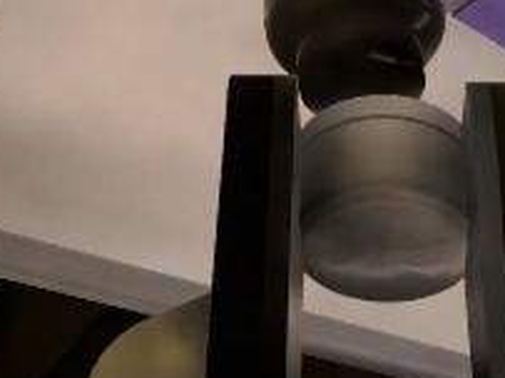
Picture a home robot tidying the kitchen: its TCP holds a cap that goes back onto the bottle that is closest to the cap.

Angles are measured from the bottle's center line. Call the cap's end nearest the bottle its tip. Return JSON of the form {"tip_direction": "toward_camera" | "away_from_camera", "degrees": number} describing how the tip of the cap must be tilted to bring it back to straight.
{"tip_direction": "toward_camera", "degrees": 5.3}
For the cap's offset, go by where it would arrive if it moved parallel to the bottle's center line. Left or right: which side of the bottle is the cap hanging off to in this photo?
right
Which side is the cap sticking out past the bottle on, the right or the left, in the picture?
right
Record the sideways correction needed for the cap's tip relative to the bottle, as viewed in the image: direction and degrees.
Left, 4.4°
